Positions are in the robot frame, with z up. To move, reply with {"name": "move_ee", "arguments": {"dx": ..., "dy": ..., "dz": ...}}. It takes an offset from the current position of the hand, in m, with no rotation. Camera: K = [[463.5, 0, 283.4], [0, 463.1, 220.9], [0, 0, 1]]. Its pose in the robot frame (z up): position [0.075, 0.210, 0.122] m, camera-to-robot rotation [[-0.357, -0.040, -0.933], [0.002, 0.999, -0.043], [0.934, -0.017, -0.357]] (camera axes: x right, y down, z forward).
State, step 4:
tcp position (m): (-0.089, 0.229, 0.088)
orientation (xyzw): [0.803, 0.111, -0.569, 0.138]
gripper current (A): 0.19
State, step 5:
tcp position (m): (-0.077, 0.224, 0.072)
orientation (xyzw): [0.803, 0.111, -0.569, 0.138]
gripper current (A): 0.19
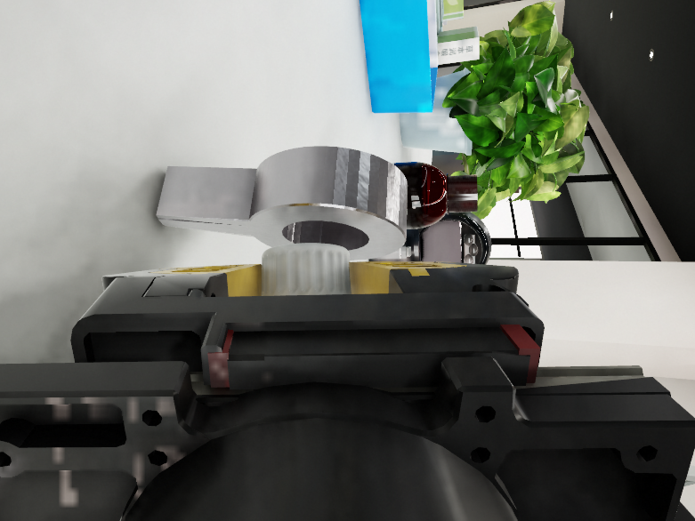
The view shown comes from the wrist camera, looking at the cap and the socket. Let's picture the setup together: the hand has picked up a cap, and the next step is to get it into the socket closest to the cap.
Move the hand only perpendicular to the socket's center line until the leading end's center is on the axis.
{"name": "move_ee", "arguments": {"dx": -0.007, "dy": 0.002, "dz": 0.004}}

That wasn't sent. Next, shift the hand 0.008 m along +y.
{"name": "move_ee", "arguments": {"dx": 0.000, "dy": 0.008, "dz": 0.000}}
